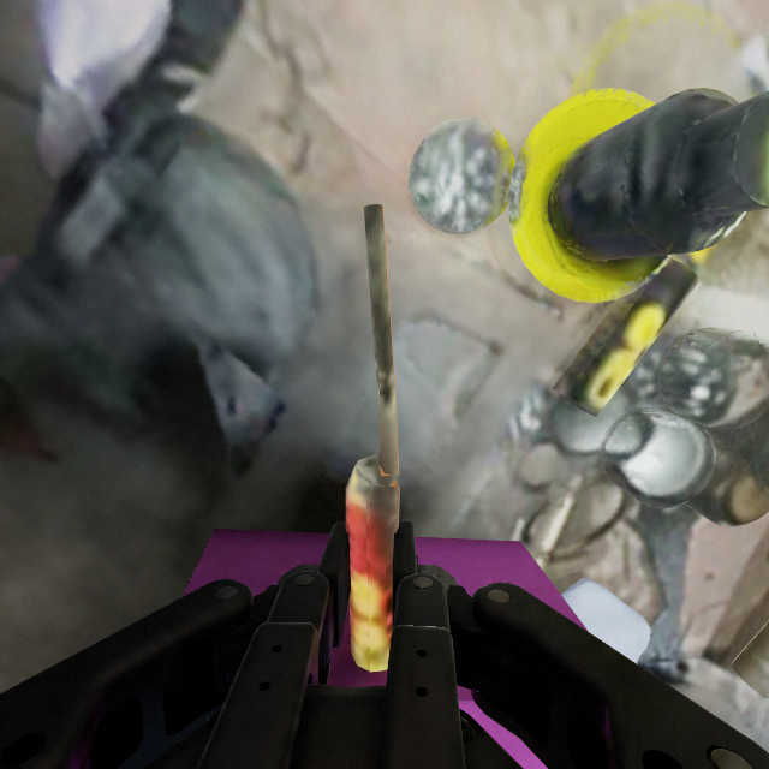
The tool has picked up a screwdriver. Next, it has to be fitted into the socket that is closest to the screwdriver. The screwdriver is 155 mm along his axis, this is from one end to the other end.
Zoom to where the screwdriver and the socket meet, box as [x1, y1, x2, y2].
[280, 440, 570, 730]
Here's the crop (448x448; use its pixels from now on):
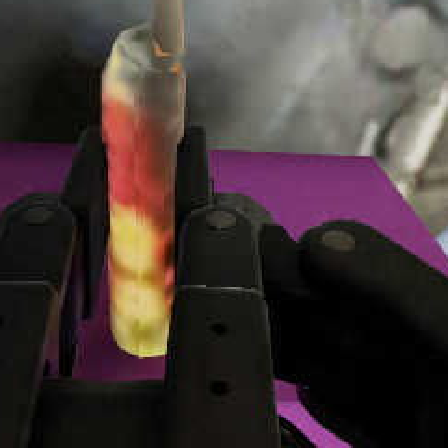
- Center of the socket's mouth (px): (146,320)
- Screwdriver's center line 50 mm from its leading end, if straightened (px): (174,136)
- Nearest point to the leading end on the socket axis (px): (147,312)
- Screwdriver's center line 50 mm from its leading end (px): (142,138)
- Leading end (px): (148,326)
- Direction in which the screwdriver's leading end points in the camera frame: [0.02, 0.97, 0.23]

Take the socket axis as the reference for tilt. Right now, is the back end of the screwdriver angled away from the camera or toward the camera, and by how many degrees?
Toward the camera, 2 degrees

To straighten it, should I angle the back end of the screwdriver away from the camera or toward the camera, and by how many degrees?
Away from the camera, 2 degrees

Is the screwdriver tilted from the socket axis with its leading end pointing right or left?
Right

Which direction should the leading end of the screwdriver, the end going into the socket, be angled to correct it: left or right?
left

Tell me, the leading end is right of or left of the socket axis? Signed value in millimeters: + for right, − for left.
0.7

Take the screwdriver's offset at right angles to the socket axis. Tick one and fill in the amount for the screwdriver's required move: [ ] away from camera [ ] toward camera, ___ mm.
Away from camera, 4.0 mm

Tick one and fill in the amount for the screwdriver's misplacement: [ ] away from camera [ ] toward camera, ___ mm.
Toward camera, 4.0 mm
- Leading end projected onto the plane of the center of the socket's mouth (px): (147,334)
